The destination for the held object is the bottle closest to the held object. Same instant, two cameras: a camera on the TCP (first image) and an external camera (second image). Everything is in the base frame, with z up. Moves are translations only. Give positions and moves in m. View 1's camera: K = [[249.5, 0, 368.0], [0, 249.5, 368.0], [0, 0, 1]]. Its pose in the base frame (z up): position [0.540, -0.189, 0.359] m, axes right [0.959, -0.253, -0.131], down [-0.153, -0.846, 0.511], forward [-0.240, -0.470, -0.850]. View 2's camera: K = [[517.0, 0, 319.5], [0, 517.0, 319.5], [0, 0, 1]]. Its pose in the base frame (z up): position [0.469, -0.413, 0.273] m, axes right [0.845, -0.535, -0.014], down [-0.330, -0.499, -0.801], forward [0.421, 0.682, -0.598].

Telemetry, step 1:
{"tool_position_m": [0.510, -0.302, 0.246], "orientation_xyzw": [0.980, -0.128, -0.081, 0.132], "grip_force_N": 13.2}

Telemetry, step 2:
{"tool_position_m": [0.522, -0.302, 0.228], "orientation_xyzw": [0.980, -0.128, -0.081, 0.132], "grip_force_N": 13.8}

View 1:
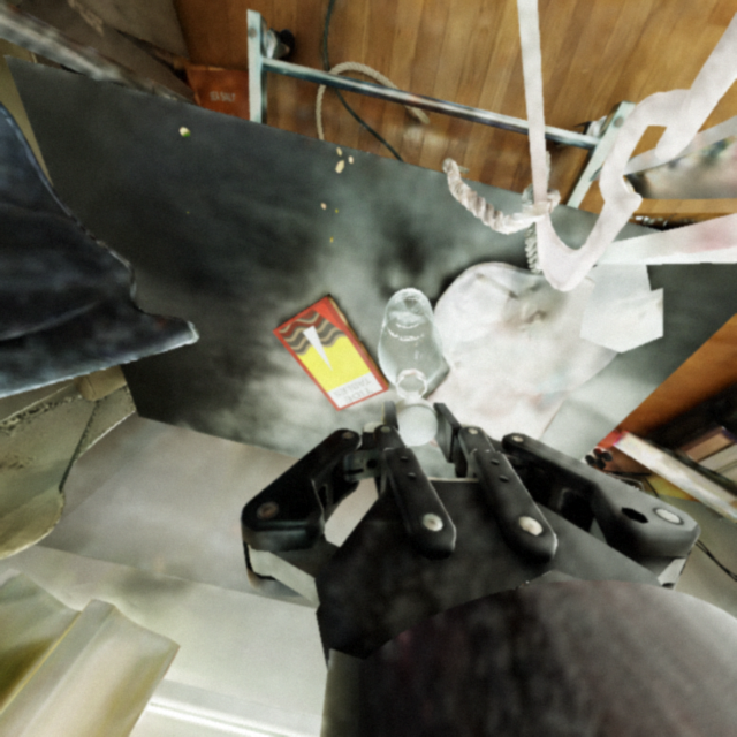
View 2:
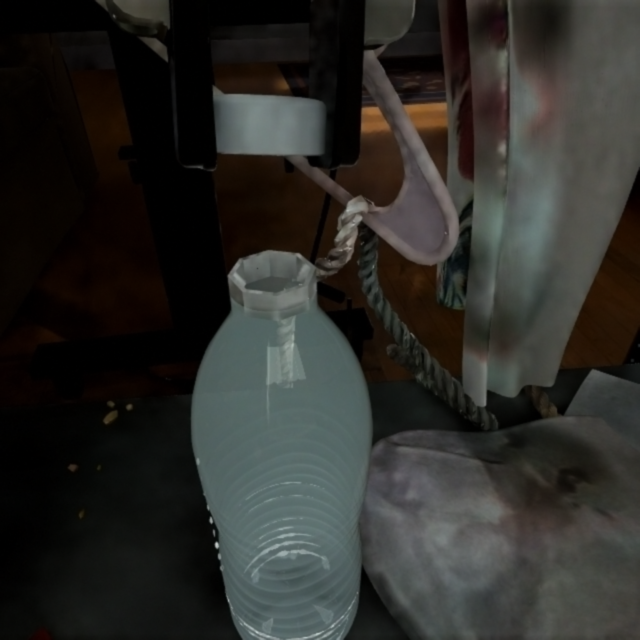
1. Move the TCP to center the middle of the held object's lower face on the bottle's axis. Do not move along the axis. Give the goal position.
[0.522, -0.302, 0.228]
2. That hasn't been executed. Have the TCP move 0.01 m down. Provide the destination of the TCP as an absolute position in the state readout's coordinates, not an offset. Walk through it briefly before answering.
Now at [0.522, -0.302, 0.228]
Move by [0.000, 0.000, -0.010]
x: 0.522 + 0.000 = 0.522
y: -0.302 + 0.000 = -0.302
z: 0.228 - 0.010 = 0.218
Final answer: [0.522, -0.302, 0.218]
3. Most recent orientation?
[0.980, -0.128, -0.081, 0.132]
